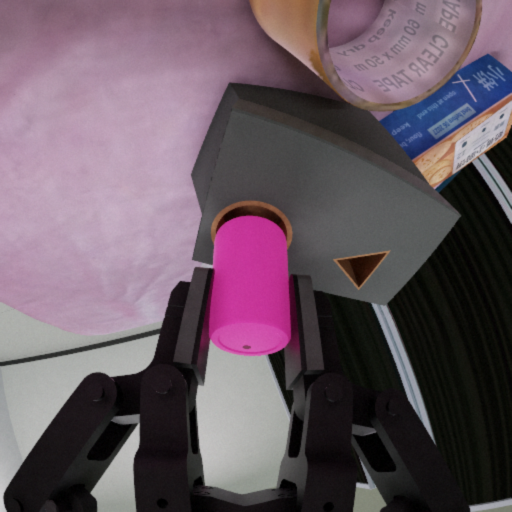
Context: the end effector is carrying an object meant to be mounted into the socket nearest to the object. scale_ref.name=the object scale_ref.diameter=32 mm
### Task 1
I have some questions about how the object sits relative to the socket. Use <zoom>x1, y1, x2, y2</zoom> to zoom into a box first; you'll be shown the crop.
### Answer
<zoom>160, 200, 370, 410</zoom>
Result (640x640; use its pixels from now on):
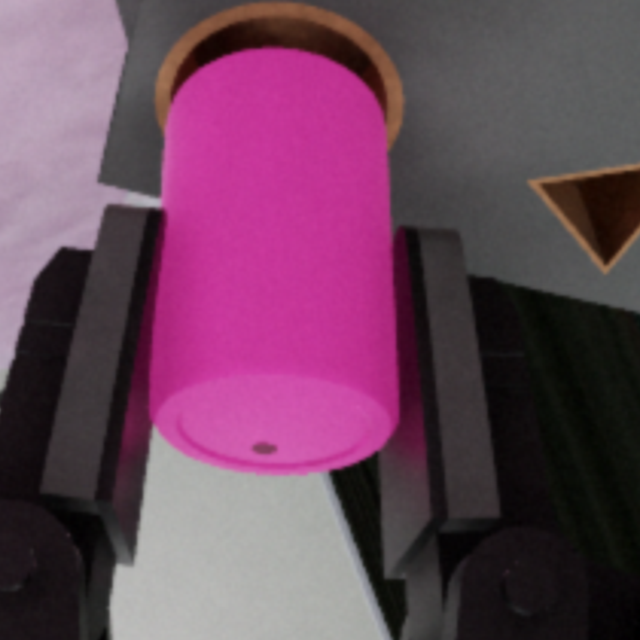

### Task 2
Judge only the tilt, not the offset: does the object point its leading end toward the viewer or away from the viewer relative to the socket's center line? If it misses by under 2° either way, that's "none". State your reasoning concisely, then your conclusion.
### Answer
Leading end at (276, 134)
30 mm back along its center line: (269, 304)
If it were straight, that would be at (268, 292)
The difference has a component of 12.8 px away from the viewer
At about 5.34 px/mm, that's 12.8 / 5.34 = 2.4 mm
Its rear end leans asin(2.4 / 30) = 5° that way, so its leading end points toward the viewer
=> toward

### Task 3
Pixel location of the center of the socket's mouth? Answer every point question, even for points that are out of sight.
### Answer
(278, 110)

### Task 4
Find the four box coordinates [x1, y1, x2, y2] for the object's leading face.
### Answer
[167, 47, 385, 206]

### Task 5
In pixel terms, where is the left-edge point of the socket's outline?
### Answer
(170, 105)

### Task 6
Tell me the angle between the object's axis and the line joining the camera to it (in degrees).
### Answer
43°

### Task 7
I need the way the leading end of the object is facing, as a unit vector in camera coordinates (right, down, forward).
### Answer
[0.01, -0.71, 0.70]

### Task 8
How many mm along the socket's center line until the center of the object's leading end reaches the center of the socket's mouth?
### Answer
6.0 mm

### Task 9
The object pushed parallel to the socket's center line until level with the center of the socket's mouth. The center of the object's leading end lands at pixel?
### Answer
(277, 110)
